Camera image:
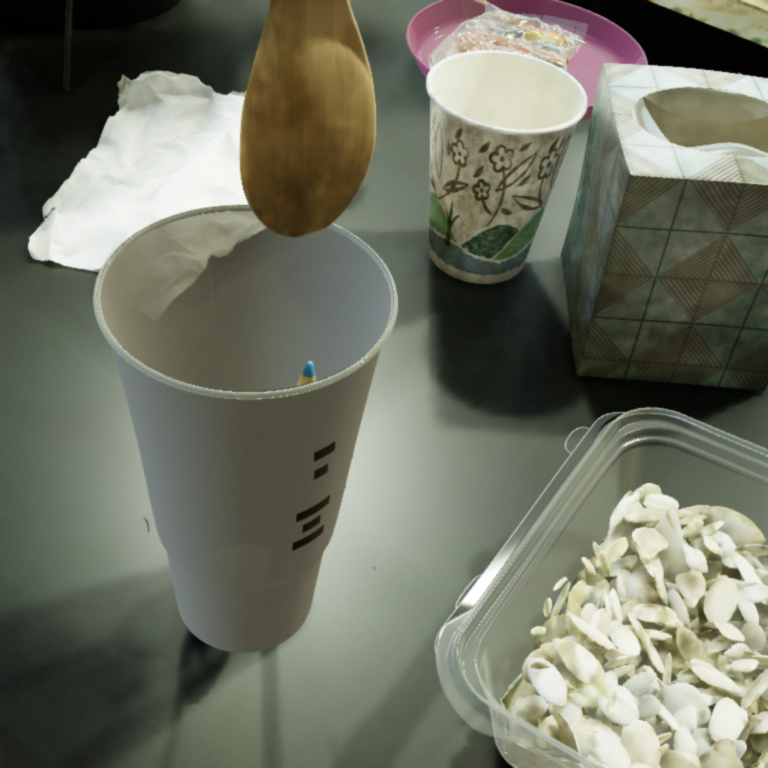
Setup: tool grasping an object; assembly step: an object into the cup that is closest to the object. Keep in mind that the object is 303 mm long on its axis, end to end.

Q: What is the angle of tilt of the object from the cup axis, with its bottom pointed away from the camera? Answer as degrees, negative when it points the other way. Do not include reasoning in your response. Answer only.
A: 2

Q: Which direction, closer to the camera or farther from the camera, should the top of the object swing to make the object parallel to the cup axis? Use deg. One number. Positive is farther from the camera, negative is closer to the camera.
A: 2

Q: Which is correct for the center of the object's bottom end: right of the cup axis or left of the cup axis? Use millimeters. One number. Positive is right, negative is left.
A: 19.2

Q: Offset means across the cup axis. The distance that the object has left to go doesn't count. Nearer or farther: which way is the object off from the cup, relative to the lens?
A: Farther
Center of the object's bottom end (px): [307, 231]
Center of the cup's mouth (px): [248, 290]
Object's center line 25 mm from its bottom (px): [305, 170]
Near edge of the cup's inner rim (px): [241, 391]
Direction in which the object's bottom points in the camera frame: [-0.03, 0.70, 0.71]
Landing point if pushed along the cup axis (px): [306, 238]
